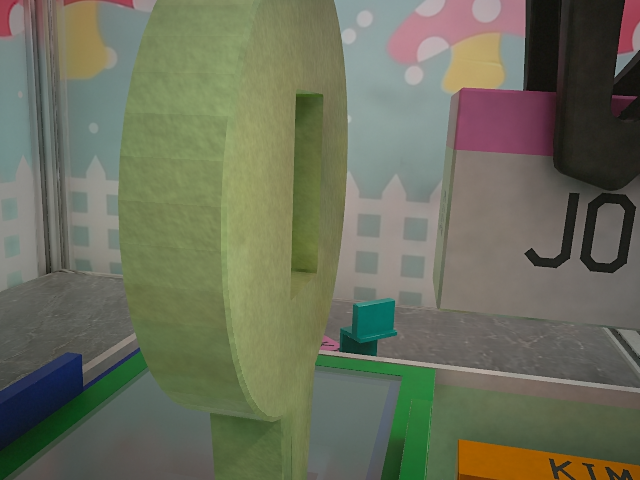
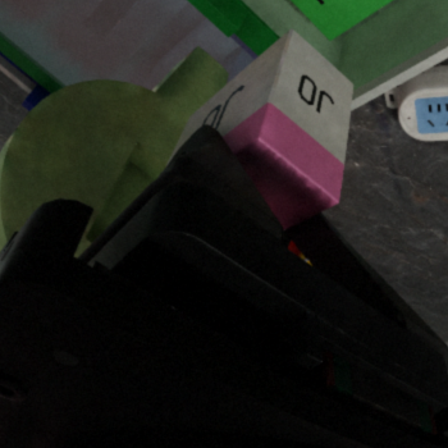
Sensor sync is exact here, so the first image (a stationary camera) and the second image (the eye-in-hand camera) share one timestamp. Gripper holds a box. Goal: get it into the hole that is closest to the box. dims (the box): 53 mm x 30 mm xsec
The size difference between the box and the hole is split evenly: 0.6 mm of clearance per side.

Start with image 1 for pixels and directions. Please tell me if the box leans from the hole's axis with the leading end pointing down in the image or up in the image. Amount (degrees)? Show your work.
Leading end at x=444, y=195
30 mm back along its center line: x=564, y=205
If it were straight, that would be at x=567, y=203
The difference has a component of 1.8 px down in the image
At about 4.01 px/mm, that's 1.8 / 4.01 = 0.4 mm
Its tail end leans asin(0.4 / 30) = 1° that way, so its leading end points up in the image
Final answer: up, 1°
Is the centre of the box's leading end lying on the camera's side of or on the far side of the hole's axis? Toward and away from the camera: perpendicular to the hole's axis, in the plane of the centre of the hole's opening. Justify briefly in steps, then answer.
Image 1: leading end at x=444, y=195, hole at x=307, y=192
Image 2: leading end at x=198, y=186, hole at x=141, y=207
Let g be the gap along the axis, d the offset away from image 1's camera, and s the offset downward in image 1
s ≈ -1.2 mm
In image 1 it looks 35.3 mm out along the axis: 0.97 g + 0.24 d = 35.3
In image 2 it looks 3.5 mm across the axis (down is positive): -0.92 d - 0.39 s = 3.5
Solving: g = 37.2 mm, d = -3.3 mm
Final answer: camera's side
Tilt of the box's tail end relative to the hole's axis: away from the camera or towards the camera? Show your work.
If it were straight, the box would be seen about 89° from end-on
It's seen about 94° from end-on
Its tail end leans 94 - 89 = 5° away from the camera, so its leading end points towards the camera
Final answer: away
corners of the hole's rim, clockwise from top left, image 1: x=295, y=88, x=323, y=94, x=317, y=272, x=290, y=301
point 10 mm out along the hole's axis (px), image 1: x=343, y=194
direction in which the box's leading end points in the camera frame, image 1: [-0.99, -0.09, 0.13]
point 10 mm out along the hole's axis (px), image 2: x=154, y=200
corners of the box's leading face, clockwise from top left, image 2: x=189, y=116, x=246, y=159, x=210, y=266, x=139, y=220
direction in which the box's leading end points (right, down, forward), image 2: [-0.58, 0.44, 0.69]
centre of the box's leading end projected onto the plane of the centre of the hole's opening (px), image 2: x=145, y=214
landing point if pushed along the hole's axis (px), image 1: x=305, y=187
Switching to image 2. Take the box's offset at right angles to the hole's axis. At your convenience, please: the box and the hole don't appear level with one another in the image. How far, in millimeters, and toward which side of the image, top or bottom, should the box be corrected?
Toward the top, 3.5 mm
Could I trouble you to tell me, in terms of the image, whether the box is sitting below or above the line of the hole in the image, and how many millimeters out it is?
Below, 3.5 mm
